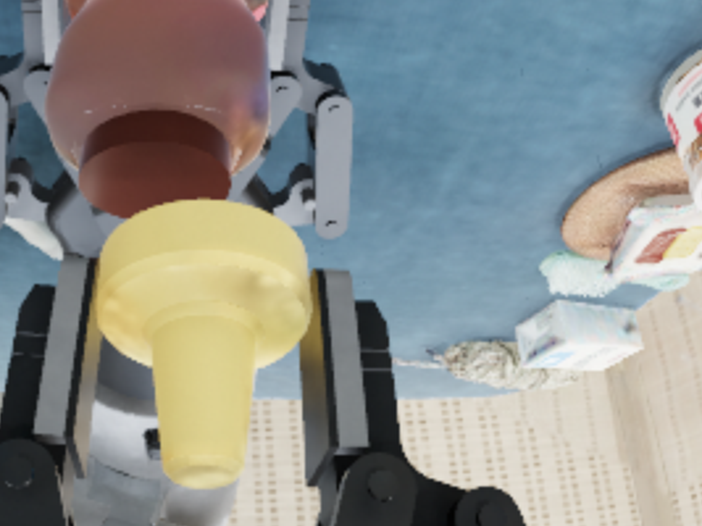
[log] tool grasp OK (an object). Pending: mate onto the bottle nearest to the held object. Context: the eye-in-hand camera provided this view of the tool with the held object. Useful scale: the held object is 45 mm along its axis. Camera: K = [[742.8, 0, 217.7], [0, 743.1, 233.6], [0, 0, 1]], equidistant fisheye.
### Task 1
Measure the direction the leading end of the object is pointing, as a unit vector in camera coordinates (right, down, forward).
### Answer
[0.00, -0.78, 0.63]

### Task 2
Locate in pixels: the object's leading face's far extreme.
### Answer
[199, 322]

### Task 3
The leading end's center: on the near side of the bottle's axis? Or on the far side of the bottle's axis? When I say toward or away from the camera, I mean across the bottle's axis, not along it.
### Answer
Near side

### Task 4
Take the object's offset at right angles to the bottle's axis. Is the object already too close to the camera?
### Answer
Yes

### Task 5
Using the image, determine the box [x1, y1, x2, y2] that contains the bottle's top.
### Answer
[79, 141, 231, 224]

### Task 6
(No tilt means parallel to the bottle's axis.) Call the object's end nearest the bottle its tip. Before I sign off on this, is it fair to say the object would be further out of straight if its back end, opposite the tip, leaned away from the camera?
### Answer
No

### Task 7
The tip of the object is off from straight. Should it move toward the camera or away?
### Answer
toward

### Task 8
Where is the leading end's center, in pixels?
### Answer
[204, 266]

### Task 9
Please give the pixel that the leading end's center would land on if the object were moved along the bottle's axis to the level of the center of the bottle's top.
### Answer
[204, 150]

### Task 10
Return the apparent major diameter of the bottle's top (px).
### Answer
152 px

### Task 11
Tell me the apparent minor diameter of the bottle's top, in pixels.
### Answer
81 px

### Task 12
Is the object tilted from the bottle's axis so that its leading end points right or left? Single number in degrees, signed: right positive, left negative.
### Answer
1

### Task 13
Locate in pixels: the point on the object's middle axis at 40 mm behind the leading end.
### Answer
[201, 453]

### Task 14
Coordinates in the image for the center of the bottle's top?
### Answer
[154, 186]

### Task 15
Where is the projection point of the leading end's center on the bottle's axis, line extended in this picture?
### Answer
[150, 296]
